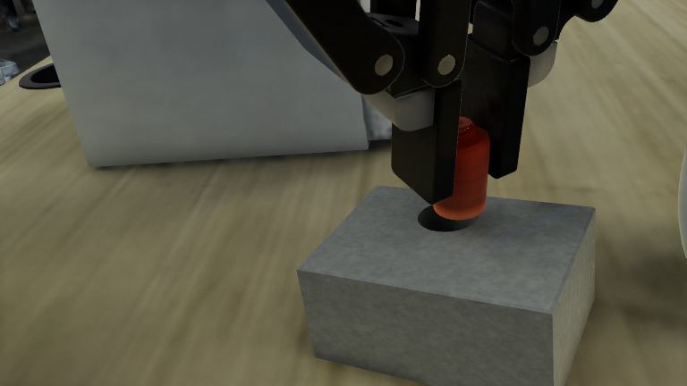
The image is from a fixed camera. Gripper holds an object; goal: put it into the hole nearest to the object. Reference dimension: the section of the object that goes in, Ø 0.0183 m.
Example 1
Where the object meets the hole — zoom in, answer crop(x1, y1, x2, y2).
crop(400, 130, 540, 270)
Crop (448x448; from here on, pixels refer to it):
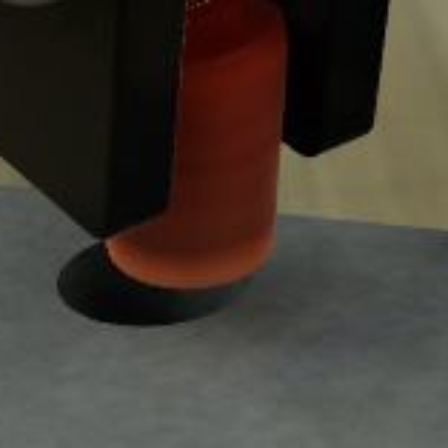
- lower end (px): (190, 245)
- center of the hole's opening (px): (154, 276)
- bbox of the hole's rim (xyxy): [56, 229, 252, 326]
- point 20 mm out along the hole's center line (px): (137, 92)
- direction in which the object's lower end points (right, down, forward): [0.12, 0.85, 0.50]
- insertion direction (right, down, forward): [0.15, 0.88, 0.45]
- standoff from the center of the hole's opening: 6 mm

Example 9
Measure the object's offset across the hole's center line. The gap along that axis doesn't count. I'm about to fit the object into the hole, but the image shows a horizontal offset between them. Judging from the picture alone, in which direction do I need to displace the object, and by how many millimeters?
Left, 4 mm.

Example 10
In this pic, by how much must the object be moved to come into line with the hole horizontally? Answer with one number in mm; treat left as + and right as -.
+4 mm

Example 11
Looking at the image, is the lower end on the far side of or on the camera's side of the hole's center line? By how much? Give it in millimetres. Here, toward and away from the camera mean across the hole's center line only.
5 mm to the camera's side

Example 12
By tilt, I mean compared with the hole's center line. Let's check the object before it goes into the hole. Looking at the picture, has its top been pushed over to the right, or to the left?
Right

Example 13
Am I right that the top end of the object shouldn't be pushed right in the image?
Yes

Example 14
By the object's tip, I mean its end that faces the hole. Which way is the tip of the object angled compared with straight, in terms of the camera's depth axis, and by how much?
Away from the camera, 4°
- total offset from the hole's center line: 6 mm
